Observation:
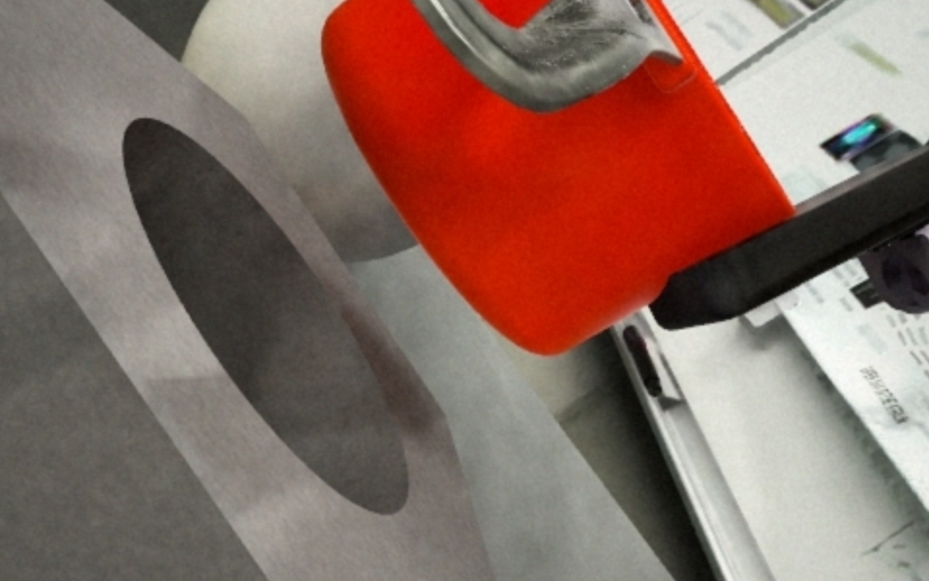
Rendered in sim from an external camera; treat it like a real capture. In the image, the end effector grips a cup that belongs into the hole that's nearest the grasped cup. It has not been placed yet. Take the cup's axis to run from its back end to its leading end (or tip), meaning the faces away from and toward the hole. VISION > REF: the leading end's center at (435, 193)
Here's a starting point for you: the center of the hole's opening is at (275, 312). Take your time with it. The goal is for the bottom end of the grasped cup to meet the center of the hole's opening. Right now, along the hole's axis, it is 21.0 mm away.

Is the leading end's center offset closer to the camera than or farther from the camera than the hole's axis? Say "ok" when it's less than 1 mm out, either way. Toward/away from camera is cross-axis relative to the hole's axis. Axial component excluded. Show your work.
Leading end at (435, 193), hole at (275, 312)
Gap along the axis ≈ 21.0 mm
Pushed straight in, it lands at (300, 284)
Its miss has a component of 36.7 px farther from the camera
Scale that way ≈ 2.1 px/mm
Offset = 36.7 / 2.1 = 17.5 mm
Answer: farther
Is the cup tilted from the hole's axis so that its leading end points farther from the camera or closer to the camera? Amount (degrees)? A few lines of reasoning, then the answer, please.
If it were straight, the cup would be seen about 82° from end-on
It's seen about 78° from end-on
Its back end leans 82 - 78 = 4° closer to the camera, so its leading end points farther from the camera
Answer: 4° farther
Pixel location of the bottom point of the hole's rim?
(405, 503)
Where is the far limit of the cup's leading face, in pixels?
(466, 173)
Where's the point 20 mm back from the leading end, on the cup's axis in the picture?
(569, 101)
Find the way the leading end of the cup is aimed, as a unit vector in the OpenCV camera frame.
[-0.81, 0.53, 0.27]
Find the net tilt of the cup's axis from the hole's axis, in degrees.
4
